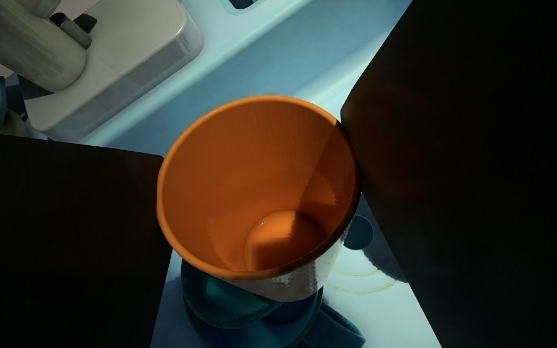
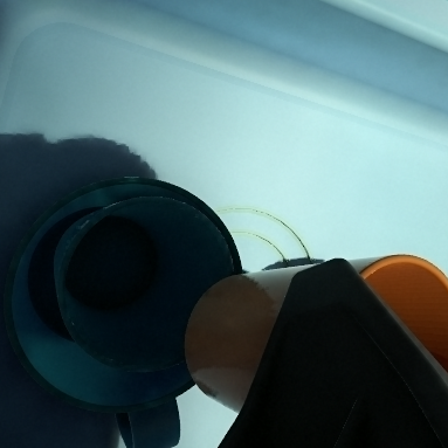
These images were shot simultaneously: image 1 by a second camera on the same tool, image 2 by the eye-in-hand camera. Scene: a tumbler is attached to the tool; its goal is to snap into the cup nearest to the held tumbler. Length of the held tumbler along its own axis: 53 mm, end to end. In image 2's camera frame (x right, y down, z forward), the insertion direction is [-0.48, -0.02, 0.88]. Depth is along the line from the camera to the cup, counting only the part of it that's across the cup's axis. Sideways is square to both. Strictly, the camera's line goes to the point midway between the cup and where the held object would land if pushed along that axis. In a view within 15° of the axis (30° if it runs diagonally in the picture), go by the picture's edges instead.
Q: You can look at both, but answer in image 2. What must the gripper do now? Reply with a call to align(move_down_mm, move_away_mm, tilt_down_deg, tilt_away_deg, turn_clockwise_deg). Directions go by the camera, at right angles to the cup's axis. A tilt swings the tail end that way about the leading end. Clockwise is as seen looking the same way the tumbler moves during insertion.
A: align(-1.3, -23.1, 11, -10, 0)
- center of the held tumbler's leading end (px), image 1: (287, 253)
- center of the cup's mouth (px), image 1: (230, 267)
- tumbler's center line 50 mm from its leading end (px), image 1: (257, 179)
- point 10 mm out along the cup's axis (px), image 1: (218, 265)
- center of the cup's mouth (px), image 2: (151, 284)
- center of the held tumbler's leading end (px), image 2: (238, 338)
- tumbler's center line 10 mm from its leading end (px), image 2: (263, 342)
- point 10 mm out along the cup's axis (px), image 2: (163, 290)
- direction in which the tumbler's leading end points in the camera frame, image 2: [-0.67, 0.05, 0.74]
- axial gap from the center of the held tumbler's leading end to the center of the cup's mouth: 6.4 mm
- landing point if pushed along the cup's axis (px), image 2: (229, 333)
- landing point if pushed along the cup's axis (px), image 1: (292, 255)
